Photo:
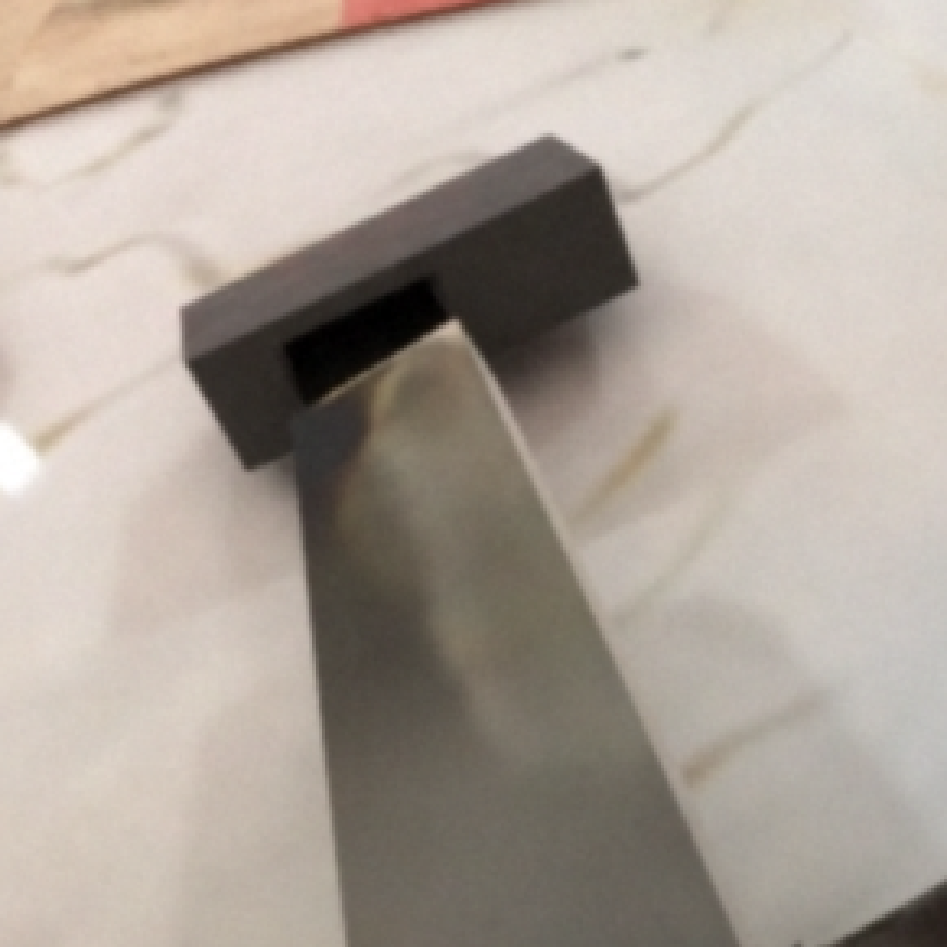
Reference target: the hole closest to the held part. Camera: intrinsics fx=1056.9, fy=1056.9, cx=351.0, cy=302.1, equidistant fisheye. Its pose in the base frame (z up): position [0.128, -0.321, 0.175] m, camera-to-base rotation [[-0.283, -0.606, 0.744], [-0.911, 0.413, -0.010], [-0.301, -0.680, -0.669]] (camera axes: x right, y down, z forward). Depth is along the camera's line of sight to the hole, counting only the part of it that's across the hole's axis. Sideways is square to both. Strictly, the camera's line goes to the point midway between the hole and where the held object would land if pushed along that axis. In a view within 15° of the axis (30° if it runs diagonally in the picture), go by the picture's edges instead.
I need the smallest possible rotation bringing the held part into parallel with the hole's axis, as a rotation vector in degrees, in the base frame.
[1, -1, 4]

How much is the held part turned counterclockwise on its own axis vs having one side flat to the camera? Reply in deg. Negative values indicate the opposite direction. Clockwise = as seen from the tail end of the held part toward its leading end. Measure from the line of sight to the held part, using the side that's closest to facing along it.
17

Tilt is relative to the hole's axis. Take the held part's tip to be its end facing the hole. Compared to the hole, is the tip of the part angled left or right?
Right.

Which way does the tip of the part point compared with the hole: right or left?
Right

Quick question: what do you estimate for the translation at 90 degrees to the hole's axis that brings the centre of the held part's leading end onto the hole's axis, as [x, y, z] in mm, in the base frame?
[0.0, -0.5, 0.1]

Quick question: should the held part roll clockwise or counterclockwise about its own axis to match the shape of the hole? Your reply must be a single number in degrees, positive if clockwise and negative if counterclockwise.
9

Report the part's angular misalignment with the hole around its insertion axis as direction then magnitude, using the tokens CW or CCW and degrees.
CCW 9

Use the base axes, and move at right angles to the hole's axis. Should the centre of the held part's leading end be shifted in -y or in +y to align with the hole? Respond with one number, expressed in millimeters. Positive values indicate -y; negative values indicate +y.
0.5

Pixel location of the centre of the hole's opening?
(369, 342)

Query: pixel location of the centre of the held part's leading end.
(393, 398)

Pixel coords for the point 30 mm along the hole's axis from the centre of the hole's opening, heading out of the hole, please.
(403, 412)

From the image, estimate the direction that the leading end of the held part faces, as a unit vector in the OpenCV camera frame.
[-0.10, -0.38, 0.92]

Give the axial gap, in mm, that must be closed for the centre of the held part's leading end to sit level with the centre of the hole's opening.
23.9 mm
